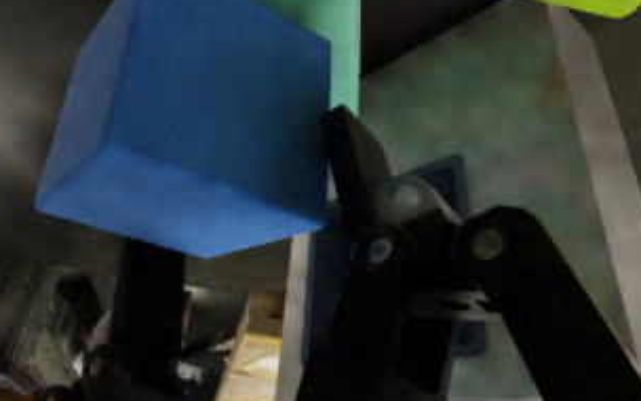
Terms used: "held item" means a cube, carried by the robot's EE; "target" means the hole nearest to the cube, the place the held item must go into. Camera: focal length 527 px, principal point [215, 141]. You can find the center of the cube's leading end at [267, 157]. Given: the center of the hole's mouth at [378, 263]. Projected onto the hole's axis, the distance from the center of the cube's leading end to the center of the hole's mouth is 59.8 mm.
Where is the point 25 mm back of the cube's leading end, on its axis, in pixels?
[195, 130]

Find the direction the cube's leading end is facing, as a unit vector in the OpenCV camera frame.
[0.85, 0.33, 0.41]

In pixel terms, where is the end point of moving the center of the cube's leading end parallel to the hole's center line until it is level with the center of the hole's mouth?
[393, 236]

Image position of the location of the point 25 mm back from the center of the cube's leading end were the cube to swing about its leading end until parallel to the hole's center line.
[201, 117]

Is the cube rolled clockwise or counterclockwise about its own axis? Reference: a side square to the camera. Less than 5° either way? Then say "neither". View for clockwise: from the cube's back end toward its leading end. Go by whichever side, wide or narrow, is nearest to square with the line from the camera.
Counterclockwise

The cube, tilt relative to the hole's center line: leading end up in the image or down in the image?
Up

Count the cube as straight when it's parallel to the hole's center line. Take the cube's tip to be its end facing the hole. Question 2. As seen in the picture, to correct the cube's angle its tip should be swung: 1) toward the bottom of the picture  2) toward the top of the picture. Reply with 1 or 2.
1

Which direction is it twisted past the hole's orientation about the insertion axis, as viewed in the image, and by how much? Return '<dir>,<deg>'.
clockwise,6

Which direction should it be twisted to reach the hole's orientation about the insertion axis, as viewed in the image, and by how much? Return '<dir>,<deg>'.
counterclockwise,6
